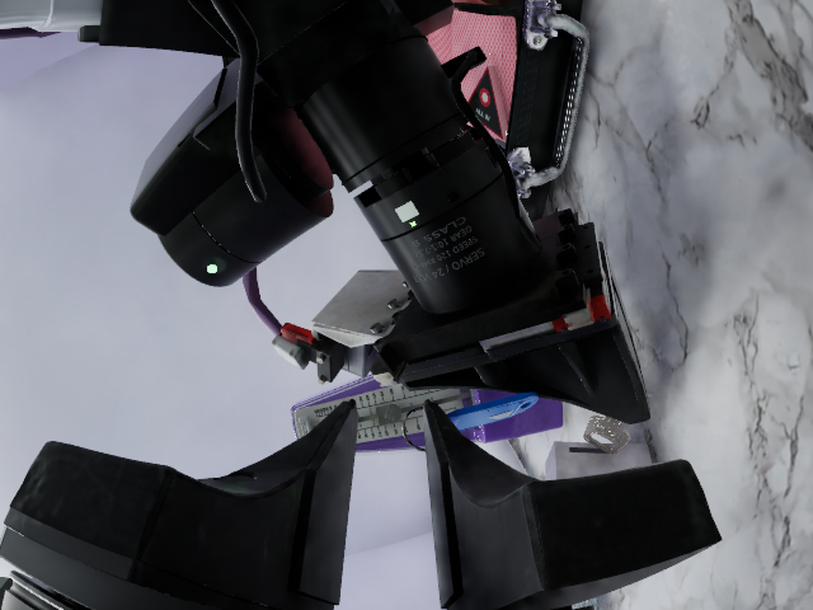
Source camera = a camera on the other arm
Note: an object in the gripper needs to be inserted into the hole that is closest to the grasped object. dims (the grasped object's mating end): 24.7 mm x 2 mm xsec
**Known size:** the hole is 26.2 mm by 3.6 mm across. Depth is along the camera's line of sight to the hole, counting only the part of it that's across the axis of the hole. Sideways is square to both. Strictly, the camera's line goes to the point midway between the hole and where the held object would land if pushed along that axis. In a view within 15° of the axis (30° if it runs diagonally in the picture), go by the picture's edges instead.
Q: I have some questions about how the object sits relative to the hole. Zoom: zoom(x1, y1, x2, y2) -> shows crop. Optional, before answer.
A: zoom(530, 350, 660, 480)
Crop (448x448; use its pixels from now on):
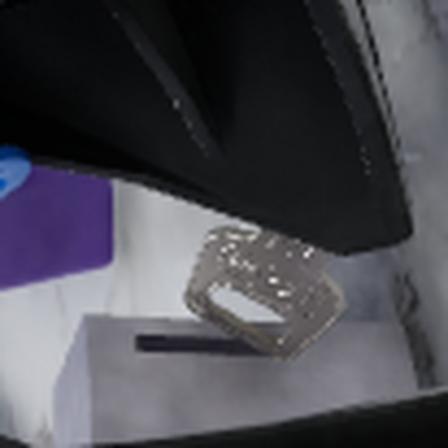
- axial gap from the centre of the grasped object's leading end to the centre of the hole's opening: 3 mm
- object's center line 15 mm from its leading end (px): (271, 278)
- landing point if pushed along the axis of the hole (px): (230, 341)
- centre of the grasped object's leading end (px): (234, 332)
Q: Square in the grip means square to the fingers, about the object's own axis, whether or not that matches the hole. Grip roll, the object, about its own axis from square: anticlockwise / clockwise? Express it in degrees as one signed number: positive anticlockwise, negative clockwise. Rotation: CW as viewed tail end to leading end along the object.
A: -20
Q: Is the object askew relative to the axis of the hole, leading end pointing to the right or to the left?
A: left
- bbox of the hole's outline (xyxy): [135, 334, 283, 356]
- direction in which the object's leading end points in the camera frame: [-0.05, 0.81, 0.59]
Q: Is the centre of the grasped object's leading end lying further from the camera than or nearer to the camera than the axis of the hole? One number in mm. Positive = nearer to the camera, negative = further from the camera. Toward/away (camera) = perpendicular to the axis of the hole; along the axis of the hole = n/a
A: -3
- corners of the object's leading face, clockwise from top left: (184, 299), (288, 358), (284, 366), (180, 307)
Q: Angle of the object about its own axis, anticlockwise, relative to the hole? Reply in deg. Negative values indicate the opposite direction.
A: -29
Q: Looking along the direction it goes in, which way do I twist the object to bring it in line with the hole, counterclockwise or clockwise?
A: Twist it 29° counterclockwise.
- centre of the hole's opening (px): (210, 345)
